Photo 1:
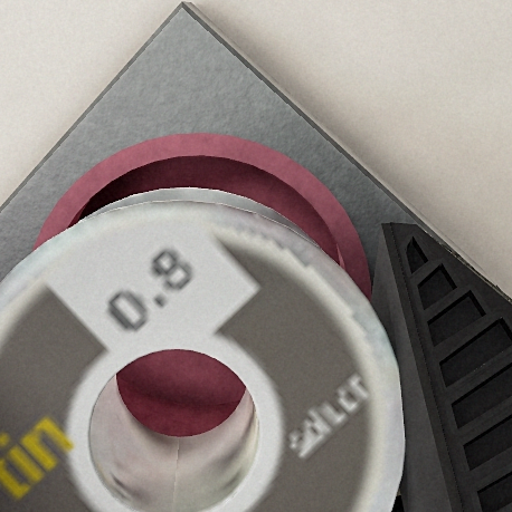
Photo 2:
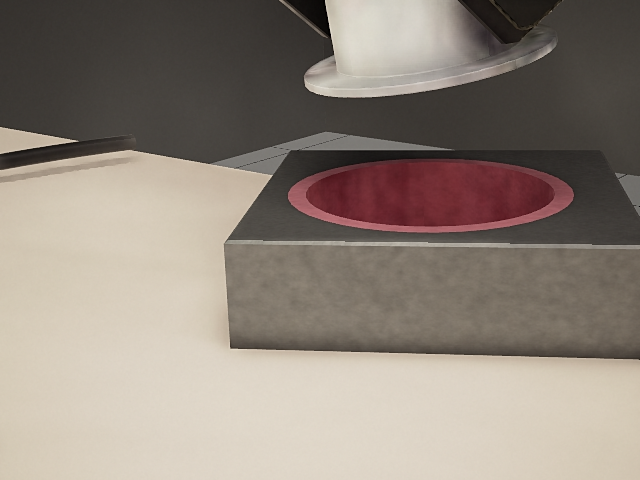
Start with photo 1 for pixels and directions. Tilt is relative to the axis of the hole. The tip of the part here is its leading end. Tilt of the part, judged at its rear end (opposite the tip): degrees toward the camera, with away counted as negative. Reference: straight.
9°

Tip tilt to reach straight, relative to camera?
9° toward the camera.

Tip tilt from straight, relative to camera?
9° away from the camera.

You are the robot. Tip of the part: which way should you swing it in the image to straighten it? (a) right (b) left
a

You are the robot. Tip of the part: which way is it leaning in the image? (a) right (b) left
b
